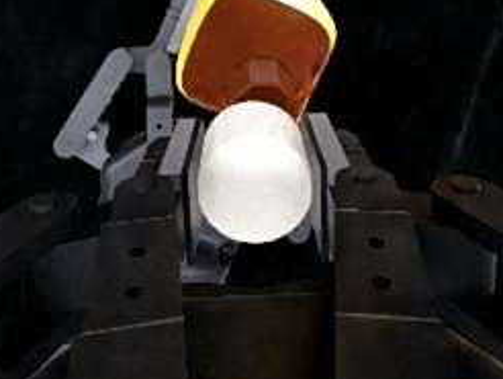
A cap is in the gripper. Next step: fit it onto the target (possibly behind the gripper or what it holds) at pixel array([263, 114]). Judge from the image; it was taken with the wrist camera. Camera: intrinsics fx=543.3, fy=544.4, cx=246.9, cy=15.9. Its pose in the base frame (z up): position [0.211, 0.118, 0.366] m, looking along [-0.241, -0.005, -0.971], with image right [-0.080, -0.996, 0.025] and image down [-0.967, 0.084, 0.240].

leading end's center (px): (253, 149)
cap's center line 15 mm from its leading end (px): (254, 172)
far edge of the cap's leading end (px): (257, 195)
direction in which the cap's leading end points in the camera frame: [-0.01, -0.17, 0.99]
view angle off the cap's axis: 24°
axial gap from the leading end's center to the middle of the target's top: 15 mm
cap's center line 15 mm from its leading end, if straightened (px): (255, 176)
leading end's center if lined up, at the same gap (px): (266, 135)

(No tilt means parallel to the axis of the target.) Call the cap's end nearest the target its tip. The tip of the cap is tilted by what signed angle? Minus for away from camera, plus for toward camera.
-4°

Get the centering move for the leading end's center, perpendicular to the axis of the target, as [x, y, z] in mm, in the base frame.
[3.9, -4.0, 0.0]

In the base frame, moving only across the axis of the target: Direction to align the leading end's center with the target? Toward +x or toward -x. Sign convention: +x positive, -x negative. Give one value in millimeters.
4

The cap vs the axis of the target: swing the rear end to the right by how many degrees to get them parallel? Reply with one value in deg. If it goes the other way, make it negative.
0

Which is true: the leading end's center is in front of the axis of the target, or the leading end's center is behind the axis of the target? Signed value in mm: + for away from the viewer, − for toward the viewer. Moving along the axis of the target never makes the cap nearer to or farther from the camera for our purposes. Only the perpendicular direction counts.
4

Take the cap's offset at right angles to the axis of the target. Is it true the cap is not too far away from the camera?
No

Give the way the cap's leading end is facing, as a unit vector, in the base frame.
[-0.07, -0.01, -1.00]

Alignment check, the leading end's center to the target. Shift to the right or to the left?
right

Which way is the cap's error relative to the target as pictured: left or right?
Left
